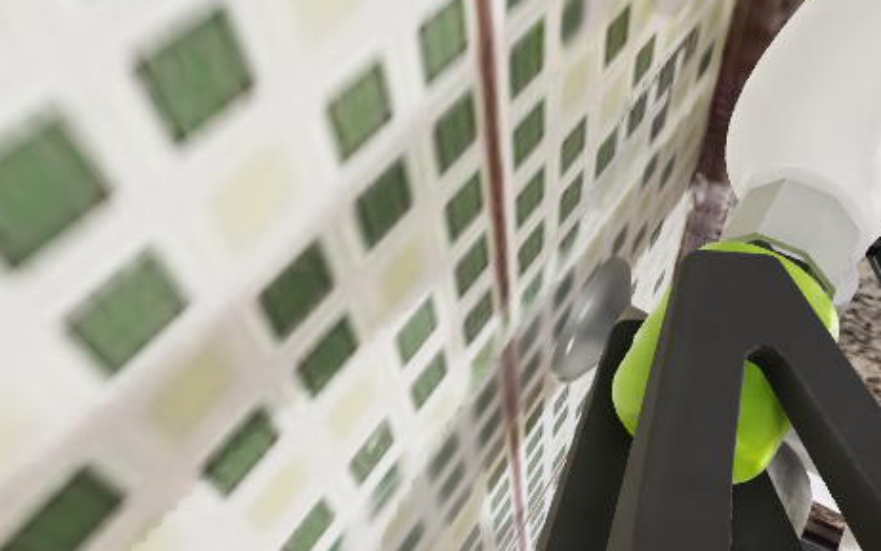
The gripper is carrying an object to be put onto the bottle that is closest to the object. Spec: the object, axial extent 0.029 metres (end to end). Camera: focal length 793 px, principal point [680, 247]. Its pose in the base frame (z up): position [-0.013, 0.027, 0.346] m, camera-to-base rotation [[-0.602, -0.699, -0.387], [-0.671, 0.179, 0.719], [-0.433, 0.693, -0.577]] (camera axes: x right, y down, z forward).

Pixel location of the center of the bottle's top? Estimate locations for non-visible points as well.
[772, 281]

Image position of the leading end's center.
[761, 301]

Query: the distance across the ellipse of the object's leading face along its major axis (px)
169 px

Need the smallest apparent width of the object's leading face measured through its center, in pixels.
96 px

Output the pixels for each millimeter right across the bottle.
6.4

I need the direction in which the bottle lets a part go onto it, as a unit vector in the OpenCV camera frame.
[0.43, -0.69, 0.58]

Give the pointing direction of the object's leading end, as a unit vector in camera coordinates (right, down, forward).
[0.49, -0.66, 0.57]

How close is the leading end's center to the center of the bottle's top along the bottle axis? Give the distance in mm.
3 mm

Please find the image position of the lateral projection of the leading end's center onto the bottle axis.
[764, 295]

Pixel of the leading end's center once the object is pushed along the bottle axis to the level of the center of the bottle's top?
[769, 286]

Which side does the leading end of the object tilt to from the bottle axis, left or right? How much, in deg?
Right, 4°

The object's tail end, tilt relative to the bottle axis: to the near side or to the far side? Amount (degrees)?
0°

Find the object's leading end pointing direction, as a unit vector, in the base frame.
[-0.05, -0.04, -1.00]

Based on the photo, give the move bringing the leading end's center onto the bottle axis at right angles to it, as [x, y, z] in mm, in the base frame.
[1.0, -1.3, 0.0]

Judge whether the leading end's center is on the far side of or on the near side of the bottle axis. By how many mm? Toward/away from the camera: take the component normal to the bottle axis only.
Far side, 2 mm

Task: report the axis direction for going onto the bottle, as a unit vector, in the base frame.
[0.00, 0.00, -1.00]

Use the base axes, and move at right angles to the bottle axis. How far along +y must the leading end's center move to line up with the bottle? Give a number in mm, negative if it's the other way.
-1
